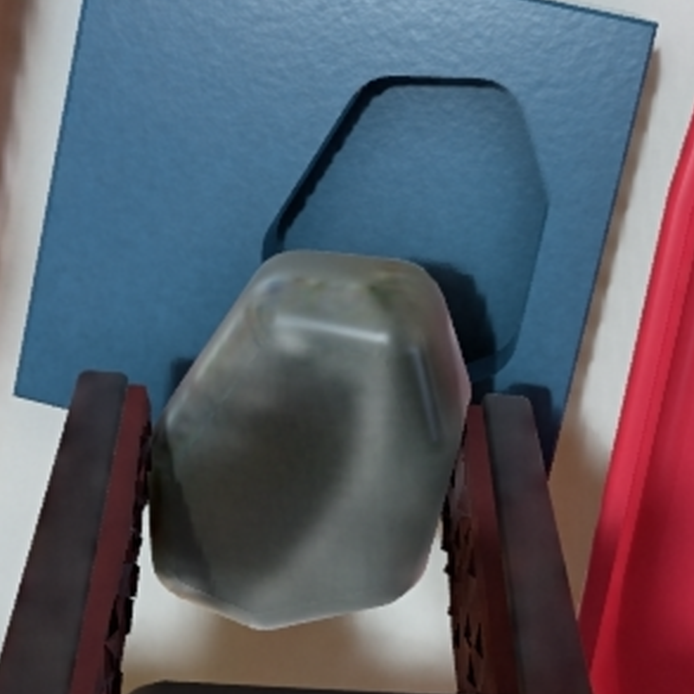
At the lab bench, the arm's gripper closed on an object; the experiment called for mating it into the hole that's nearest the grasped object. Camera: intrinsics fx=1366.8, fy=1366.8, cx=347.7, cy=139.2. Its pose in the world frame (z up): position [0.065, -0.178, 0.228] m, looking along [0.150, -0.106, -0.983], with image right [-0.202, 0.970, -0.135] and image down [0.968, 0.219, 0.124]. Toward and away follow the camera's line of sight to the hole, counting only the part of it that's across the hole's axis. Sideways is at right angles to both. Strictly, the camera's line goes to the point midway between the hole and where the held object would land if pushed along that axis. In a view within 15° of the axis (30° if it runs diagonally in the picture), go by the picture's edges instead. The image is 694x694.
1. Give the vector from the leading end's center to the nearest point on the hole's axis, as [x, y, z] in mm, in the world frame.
[-16.8, 4.4, 0.0]
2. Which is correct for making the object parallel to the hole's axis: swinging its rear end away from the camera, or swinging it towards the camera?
towards
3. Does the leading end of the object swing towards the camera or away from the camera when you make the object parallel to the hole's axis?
away
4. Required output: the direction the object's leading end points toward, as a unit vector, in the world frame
[-0.22, 0.03, -0.98]
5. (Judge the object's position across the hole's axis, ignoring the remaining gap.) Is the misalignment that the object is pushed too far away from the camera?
Yes
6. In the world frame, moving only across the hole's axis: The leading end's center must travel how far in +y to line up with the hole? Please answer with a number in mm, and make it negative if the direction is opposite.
4.4
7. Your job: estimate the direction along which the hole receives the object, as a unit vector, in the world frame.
[0.00, 0.00, -1.00]
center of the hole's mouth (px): (399, 245)
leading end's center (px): (320, 399)
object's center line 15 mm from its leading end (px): (289, 469)
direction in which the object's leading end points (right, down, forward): [0.20, -0.33, 0.92]
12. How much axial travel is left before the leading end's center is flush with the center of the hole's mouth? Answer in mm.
Unclear when looking along the axis: probably 7 to 25 mm. A look from the side would settle it.
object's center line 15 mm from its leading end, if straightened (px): (298, 443)
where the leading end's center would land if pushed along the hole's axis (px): (339, 361)
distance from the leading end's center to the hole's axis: 17.4 mm
